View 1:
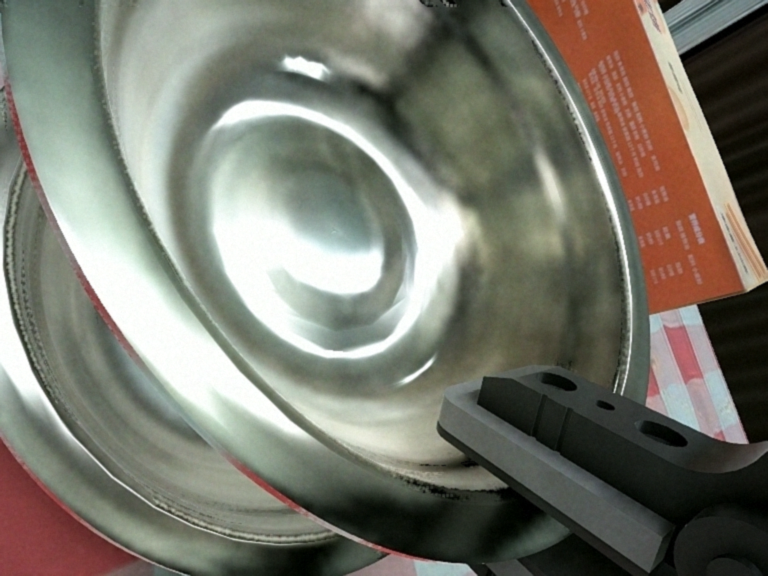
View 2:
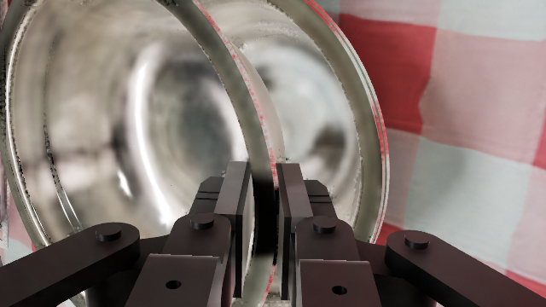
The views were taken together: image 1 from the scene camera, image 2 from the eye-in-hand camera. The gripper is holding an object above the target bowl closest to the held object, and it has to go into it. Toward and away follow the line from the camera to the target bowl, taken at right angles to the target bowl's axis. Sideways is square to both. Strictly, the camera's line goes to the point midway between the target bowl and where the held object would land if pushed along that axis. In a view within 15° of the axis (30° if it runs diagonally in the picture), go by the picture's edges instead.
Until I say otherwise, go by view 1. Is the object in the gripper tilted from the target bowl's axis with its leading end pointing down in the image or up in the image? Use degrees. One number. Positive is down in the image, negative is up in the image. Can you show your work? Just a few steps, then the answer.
Leading end at (330, 232)
30 mm back along its center line: (413, 177)
If it were straight, that would be at (413, 177)
The difference has a component of 0.6 px down in the image
At about 5.04 px/mm, that's 0.6 / 5.04 = 0.1 mm
Its tail end leans asin(0.1 / 30) = 0° that way
=> 0
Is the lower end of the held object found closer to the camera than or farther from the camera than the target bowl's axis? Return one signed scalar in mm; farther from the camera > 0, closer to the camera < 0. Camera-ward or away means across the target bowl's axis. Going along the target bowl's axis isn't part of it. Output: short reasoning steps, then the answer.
View 1: leading end at (330, 232), target bowl at (320, 266)
View 2: leading end at (202, 138), target bowl at (221, 149)
Let g be the gap along the axis, d the offset away from view 1's camera, and s the offset downward in view 1
s ≈ -5.5 mm
In view 1 it looks 6.4 mm out along the axis: 0.62 g + 0.78 d + 0.03 s = 6.4
In view 2 it looks -6.7 mm across the axis (down is positive): -1.0 d + 0.01 s = -6.7
Solving: g = 2.2 mm, d = 6.6 mm
=> 6.6
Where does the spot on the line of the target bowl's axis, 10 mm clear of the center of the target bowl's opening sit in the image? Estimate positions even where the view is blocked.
(344, 252)
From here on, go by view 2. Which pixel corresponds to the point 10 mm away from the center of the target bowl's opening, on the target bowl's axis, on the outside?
(203, 156)
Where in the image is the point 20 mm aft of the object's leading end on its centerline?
(162, 151)
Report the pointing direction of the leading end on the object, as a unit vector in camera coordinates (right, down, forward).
[0.59, -0.24, 0.77]
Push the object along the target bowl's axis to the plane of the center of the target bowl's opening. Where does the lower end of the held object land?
(206, 137)
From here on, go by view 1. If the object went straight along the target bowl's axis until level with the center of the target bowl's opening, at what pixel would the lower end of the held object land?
(325, 236)
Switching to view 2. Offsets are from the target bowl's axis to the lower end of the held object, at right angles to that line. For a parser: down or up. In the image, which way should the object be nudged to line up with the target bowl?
down
